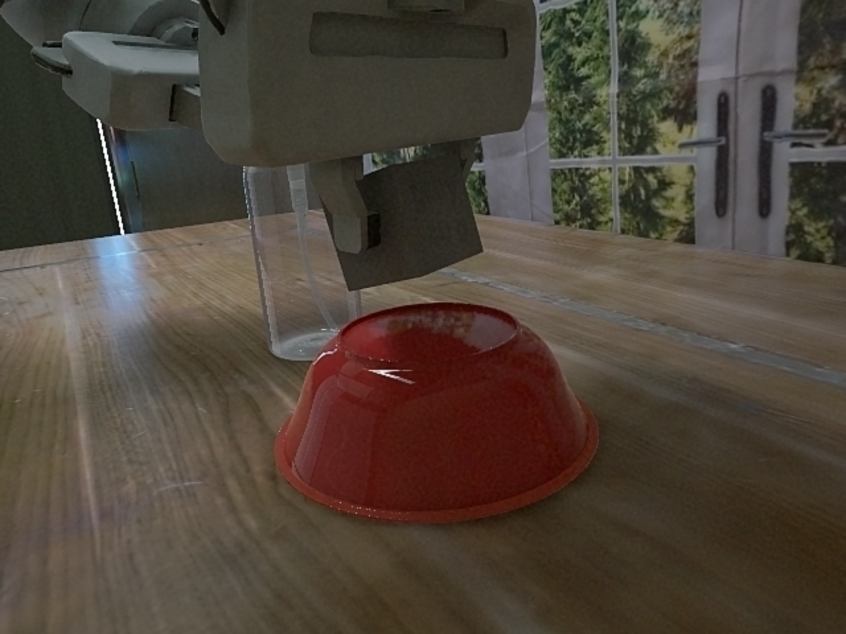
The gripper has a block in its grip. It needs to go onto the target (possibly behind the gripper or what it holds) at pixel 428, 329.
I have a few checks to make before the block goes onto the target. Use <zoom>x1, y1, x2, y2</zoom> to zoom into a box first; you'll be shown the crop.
<zoom>250, 120, 520, 390</zoom>
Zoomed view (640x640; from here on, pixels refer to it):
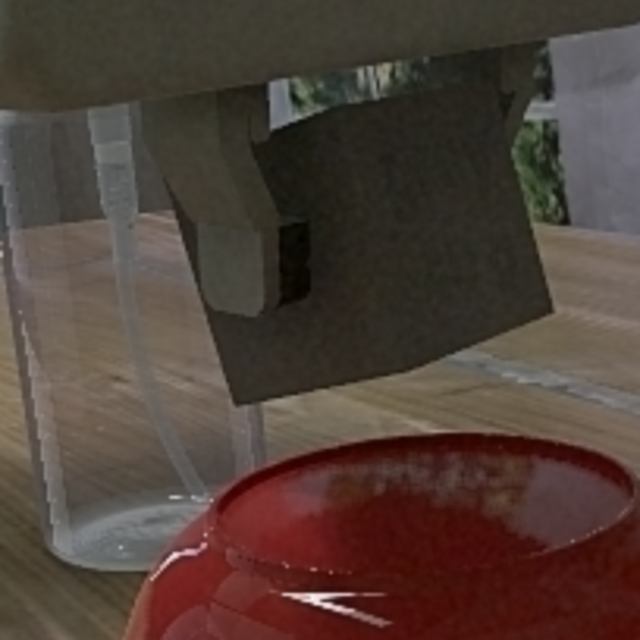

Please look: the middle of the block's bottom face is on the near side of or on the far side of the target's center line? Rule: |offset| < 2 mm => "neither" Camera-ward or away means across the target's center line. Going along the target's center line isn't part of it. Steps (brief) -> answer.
Lower end at [395, 360], target at [424, 497]
Gap along the axis ≈ 23.0 mm
Pushed straight on, it lands at [402, 458]
Its miss has a component of 40.2 px to the far side
Scale that way ≈ 1.39 px/mm
Offset = 40.2 / 1.39 = 28.9 mm
So: far side

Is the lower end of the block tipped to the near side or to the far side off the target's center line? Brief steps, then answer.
If it were straight, the block would be seen about 77° from end-on
It's seen about 85° from end-on
Its back end leans 85 - 77 = 8° to the far side, so its lower end points to the near side
So: near side

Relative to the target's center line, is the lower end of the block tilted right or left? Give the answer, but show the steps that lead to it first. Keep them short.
Lower end at [395, 360]
50 mm back along its center line: [331, 140]
If it were straight, that would be at [379, 131]
The difference has a component of 48.8 px left
At about 4.65 px/mm, that's 48.8 / 4.65 = 10.5 mm
Its back end leans asin(10.5 / 50) = 12° that way, so its lower end points right
So: right
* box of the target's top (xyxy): [258, 449, 590, 557]
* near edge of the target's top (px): [429, 556]
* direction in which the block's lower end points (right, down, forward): [0.28, 0.95, 0.15]
